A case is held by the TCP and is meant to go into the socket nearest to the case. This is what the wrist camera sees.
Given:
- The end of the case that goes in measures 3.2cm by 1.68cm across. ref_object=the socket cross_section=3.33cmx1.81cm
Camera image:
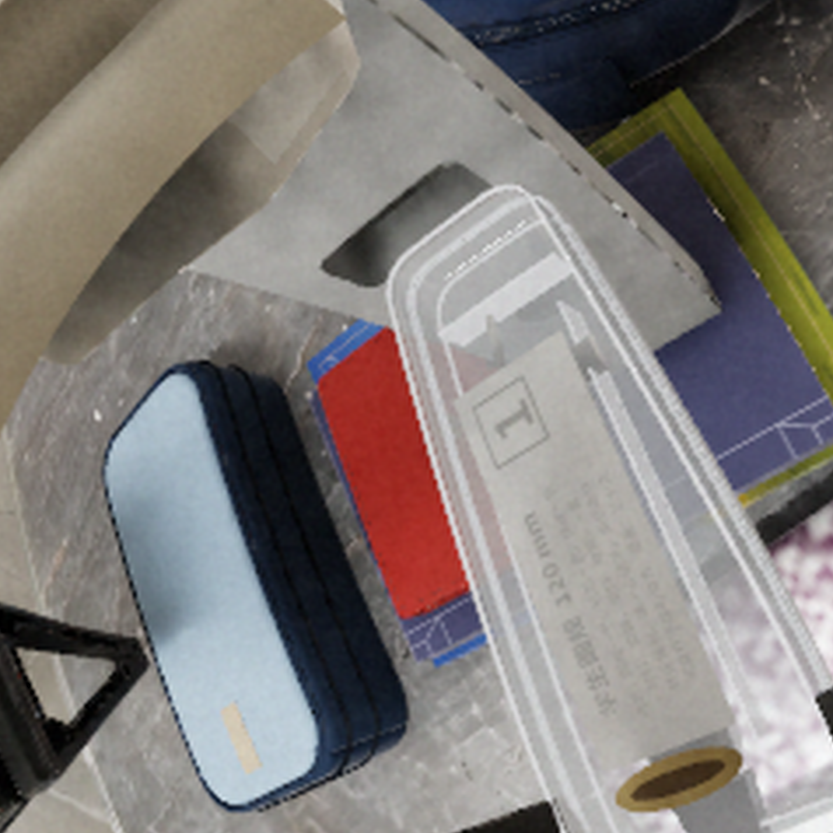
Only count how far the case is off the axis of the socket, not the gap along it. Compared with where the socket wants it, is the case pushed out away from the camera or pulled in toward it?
Pulled in
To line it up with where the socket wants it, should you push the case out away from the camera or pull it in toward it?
Push out
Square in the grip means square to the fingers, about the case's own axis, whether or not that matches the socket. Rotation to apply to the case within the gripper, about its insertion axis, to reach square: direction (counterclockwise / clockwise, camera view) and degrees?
clockwise, 10°
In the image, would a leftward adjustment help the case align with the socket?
Yes
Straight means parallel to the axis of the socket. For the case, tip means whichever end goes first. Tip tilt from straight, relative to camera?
3° away from the camera.
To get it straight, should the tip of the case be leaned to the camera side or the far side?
Lean it 3° to the camera side.
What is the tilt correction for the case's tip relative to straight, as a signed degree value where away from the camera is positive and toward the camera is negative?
-3°
